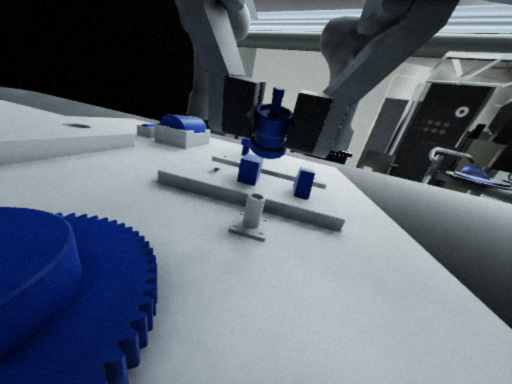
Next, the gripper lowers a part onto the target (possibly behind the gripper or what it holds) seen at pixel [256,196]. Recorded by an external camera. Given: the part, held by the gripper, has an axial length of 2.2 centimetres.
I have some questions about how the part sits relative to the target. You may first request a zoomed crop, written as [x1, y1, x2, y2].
[180, 60, 360, 240]
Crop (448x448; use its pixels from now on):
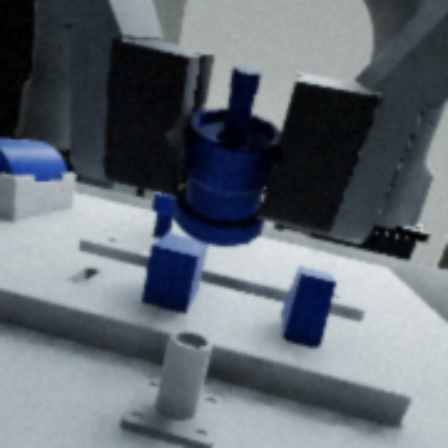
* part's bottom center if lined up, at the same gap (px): [219, 219]
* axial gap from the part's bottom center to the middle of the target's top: 22.4 mm
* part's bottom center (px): [217, 220]
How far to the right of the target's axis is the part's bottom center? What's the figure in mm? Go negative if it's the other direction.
-0.2
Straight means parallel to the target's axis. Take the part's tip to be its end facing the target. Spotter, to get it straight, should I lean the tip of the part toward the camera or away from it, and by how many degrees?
Toward the camera, 24°
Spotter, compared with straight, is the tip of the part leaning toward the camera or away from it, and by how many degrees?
Away from the camera, 24°
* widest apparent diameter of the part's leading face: 90 px
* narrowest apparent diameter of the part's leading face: 50 px
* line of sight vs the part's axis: 58°
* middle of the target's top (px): [191, 339]
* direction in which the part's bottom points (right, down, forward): [-0.12, 0.68, 0.73]
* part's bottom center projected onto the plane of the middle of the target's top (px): [189, 343]
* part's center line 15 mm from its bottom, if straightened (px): [240, 120]
